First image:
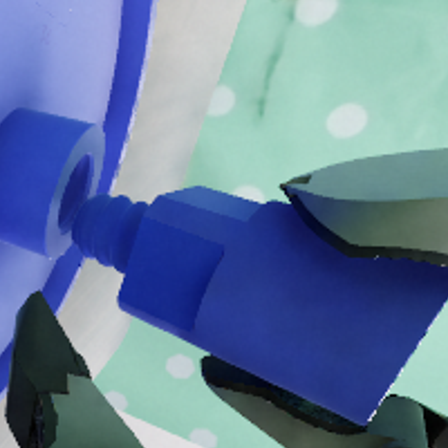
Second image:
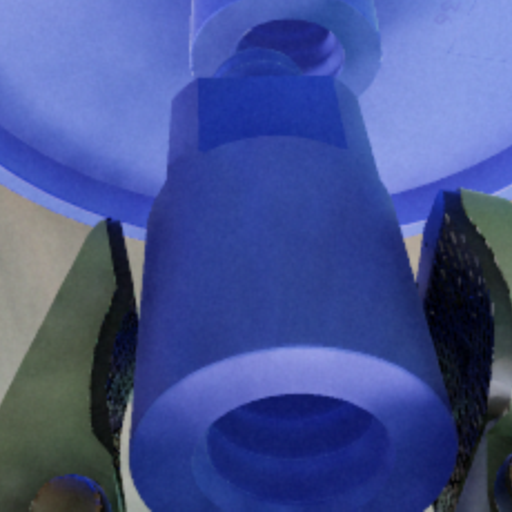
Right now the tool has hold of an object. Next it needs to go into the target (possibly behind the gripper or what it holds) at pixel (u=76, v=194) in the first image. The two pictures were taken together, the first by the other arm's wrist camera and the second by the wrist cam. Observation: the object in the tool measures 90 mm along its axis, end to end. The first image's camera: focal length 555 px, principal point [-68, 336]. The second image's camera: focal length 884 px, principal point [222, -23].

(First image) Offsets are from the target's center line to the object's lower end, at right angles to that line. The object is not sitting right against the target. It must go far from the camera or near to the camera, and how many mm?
Near to the camera, by 2 mm.
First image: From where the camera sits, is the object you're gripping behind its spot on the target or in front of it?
Behind
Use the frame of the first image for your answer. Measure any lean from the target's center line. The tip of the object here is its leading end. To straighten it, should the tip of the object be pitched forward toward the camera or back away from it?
The tip should be pitched forward toward the camera.
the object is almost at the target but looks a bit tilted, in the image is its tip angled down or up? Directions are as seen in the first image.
its tip is angled up.
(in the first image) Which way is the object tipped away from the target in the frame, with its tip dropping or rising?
rising
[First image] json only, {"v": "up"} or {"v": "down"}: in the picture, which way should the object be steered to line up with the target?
{"v": "up"}
